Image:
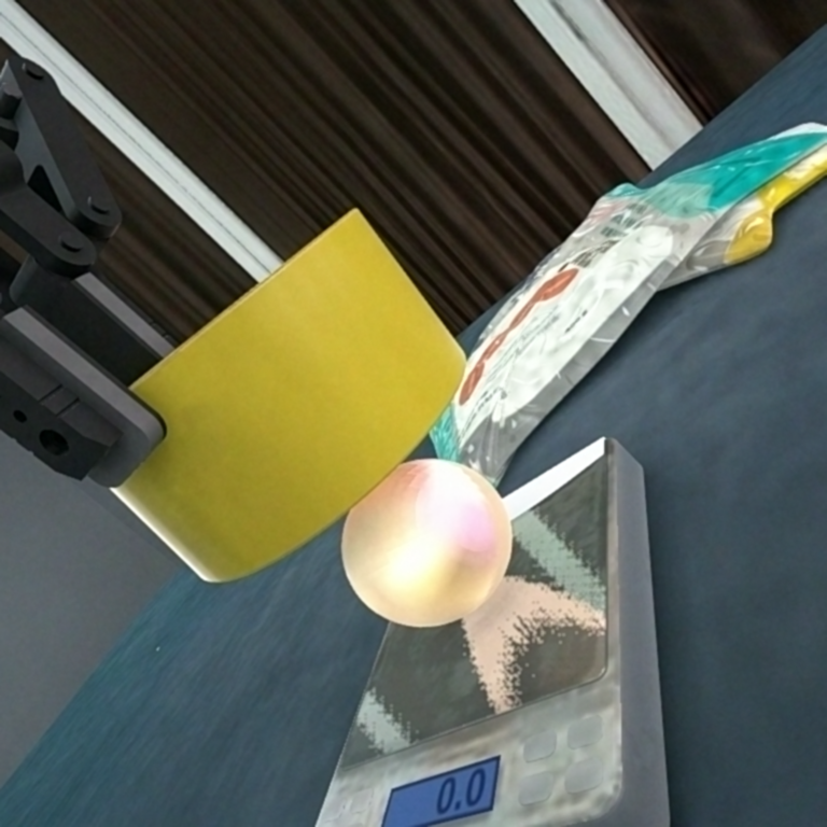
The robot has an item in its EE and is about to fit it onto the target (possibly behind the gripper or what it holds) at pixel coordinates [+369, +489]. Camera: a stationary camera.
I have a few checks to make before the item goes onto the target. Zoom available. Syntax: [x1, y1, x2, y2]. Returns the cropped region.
[120, 300, 500, 680]
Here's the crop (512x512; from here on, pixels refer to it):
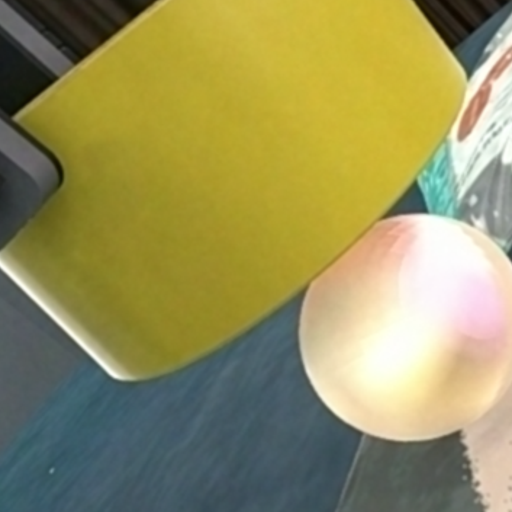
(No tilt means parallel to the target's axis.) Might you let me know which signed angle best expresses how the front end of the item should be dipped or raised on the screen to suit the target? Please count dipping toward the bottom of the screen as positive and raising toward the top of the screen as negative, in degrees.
-7°
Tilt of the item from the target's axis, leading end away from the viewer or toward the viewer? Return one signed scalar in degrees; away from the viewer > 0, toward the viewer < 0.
6
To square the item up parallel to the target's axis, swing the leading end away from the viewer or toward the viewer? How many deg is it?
6° toward
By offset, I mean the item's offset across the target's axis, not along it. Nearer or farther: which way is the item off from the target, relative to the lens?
Farther
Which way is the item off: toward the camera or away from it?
Away from the camera, 7 mm.
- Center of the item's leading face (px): [285, 207]
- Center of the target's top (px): [336, 255]
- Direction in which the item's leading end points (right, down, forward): [0.60, 0.75, 0.29]
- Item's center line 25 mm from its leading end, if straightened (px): [202, 132]
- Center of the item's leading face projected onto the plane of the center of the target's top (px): [332, 249]
